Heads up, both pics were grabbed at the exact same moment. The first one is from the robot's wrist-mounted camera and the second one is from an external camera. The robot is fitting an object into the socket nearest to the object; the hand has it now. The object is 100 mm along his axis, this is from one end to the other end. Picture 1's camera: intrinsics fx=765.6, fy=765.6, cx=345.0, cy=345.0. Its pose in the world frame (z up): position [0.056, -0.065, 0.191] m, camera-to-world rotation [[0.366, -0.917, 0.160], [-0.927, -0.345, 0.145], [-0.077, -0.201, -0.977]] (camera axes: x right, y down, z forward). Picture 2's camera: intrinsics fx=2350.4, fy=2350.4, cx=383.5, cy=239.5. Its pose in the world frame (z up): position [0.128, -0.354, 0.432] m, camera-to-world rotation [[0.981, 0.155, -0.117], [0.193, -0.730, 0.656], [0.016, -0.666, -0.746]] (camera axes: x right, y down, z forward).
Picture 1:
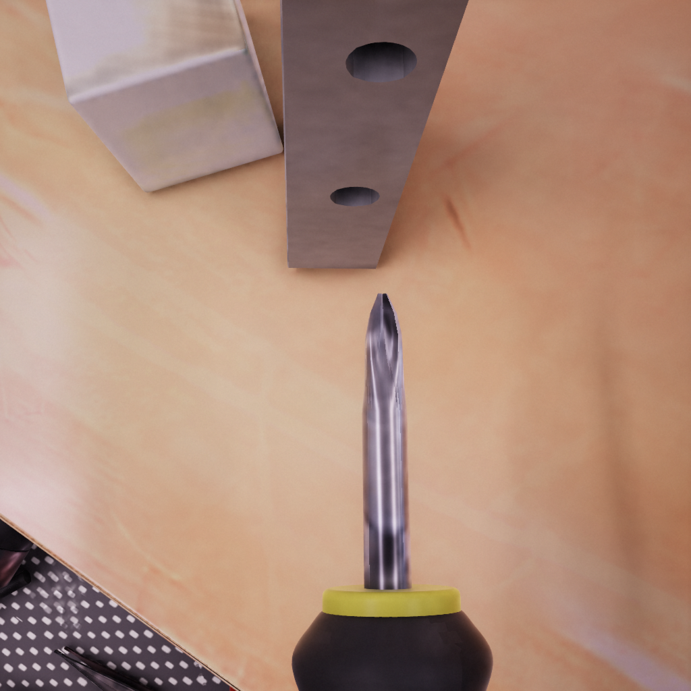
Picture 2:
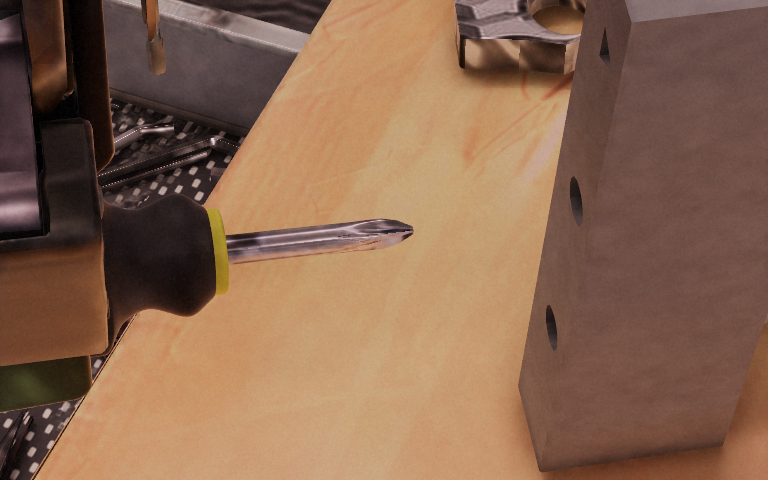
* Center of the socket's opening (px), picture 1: (380, 63)
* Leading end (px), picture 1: (382, 294)
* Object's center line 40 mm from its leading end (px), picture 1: (387, 611)
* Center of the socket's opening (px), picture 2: (576, 201)
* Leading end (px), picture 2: (413, 230)
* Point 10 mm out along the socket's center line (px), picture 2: (526, 207)
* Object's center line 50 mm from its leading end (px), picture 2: (156, 257)
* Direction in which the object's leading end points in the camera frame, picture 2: [0.98, -0.11, 0.16]
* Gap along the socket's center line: 32.3 mm
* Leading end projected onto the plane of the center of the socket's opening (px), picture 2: (574, 209)
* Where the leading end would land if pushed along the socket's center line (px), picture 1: (378, 74)
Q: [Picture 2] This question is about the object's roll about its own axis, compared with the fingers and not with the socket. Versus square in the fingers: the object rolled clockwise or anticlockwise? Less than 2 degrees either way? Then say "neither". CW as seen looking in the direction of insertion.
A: Clockwise
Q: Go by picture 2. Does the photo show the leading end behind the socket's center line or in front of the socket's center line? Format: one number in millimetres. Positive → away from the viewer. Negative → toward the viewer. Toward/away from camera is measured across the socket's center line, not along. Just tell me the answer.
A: 2.3
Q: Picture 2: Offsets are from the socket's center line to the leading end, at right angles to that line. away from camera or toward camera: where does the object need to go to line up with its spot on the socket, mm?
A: toward camera, 2.3 mm
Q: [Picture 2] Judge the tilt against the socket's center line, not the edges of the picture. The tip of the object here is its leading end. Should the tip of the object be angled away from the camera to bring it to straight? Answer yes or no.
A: no
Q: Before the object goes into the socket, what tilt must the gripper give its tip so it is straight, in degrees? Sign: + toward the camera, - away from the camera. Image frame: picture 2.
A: +2°
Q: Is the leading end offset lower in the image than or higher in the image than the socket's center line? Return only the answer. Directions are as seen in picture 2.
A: Lower
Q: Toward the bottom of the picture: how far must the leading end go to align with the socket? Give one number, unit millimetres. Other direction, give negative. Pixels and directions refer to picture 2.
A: -1.4
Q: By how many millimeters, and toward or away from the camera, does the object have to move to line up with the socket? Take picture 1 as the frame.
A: 2.7 mm toward the camera.
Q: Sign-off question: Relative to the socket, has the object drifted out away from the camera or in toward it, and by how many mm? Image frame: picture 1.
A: Out away from the camera, 2.7 mm
